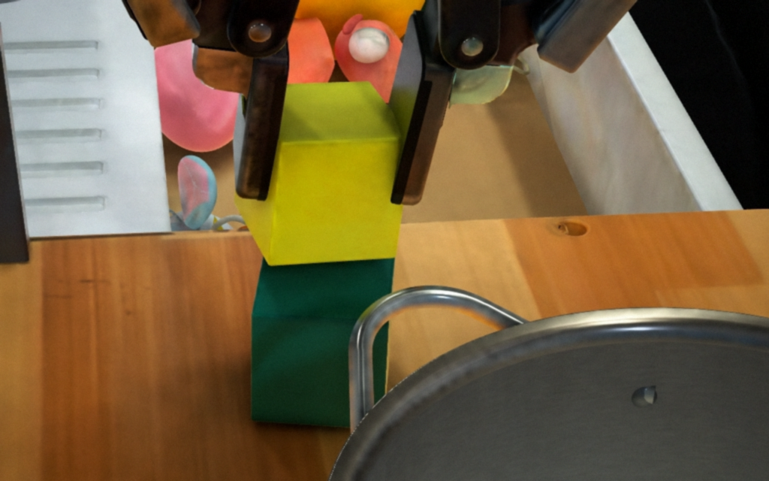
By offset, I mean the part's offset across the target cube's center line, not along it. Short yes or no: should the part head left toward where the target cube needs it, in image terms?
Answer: No

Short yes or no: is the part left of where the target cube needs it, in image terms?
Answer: Yes

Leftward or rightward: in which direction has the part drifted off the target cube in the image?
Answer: Leftward

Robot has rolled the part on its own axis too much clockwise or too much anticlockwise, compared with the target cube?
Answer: anticlockwise

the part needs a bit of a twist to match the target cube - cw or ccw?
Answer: cw

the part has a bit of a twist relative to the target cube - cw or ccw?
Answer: ccw

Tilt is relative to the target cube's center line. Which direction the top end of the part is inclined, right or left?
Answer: It is inclined to the right.

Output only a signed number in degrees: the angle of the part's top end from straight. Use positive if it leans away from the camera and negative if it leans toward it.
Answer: 4

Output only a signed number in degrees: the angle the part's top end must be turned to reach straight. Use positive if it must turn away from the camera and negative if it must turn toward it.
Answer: -4

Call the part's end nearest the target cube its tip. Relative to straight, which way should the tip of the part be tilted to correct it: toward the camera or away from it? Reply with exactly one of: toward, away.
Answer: away

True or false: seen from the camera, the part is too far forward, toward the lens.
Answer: False

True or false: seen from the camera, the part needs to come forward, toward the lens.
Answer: True

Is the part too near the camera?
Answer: No

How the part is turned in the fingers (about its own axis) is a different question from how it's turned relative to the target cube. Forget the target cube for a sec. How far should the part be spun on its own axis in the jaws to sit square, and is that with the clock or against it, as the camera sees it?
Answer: 12 degrees with the clock

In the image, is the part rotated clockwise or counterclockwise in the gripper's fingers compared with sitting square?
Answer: counterclockwise
